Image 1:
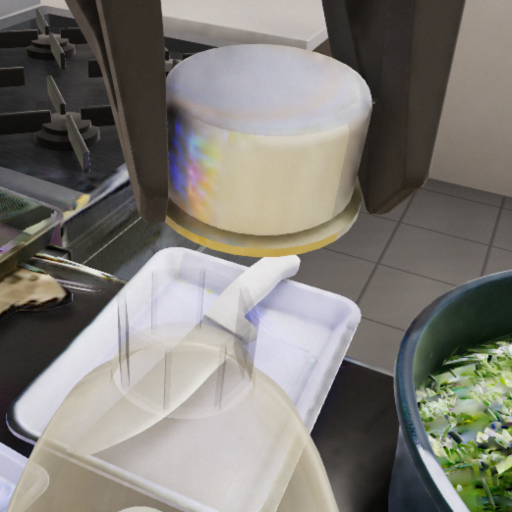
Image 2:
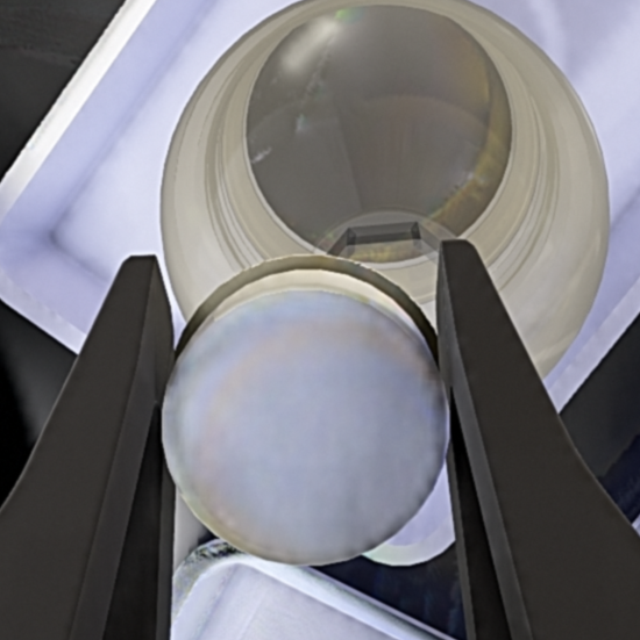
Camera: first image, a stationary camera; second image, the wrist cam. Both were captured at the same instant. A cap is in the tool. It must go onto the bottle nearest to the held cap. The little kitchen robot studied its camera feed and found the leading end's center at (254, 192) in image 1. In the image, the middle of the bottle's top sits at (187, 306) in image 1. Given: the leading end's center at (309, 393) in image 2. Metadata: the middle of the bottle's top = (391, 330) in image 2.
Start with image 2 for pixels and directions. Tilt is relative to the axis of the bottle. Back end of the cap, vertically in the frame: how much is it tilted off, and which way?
6°, up
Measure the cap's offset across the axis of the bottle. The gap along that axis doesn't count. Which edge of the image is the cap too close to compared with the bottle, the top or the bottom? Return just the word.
bottom
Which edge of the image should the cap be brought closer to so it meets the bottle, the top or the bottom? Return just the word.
top
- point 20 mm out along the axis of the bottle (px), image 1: (193, 205)
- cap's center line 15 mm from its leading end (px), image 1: (264, 103)
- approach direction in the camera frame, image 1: [-0.03, 0.79, 0.61]
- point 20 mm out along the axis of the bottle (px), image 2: (394, 372)
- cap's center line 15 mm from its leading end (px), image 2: (306, 422)
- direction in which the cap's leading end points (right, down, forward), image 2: [-0.02, -0.07, 1.00]
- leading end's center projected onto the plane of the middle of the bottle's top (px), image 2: (317, 345)
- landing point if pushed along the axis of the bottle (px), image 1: (241, 299)
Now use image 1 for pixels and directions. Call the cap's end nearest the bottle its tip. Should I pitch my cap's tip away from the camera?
No.
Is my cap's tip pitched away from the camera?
Yes.
